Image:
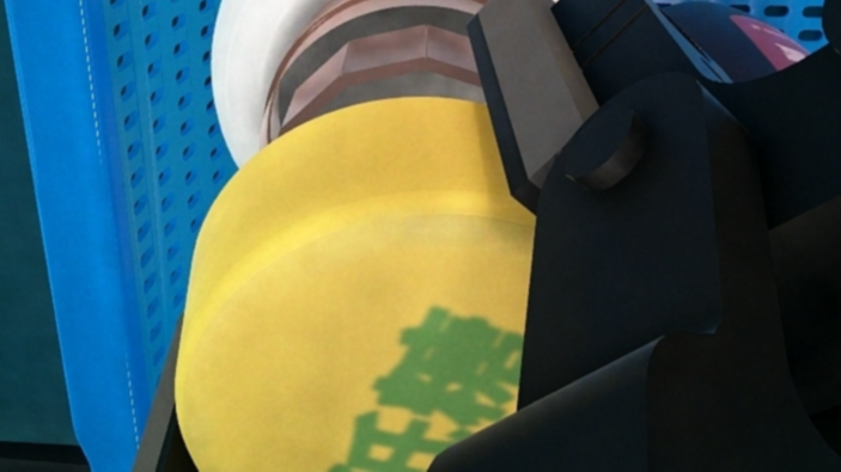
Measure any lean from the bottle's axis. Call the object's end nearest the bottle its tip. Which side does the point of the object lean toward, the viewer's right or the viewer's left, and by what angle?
The viewer's left, 6°

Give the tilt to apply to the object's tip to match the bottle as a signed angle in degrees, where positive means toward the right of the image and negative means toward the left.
+6°

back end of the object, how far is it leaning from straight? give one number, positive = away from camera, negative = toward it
+9°
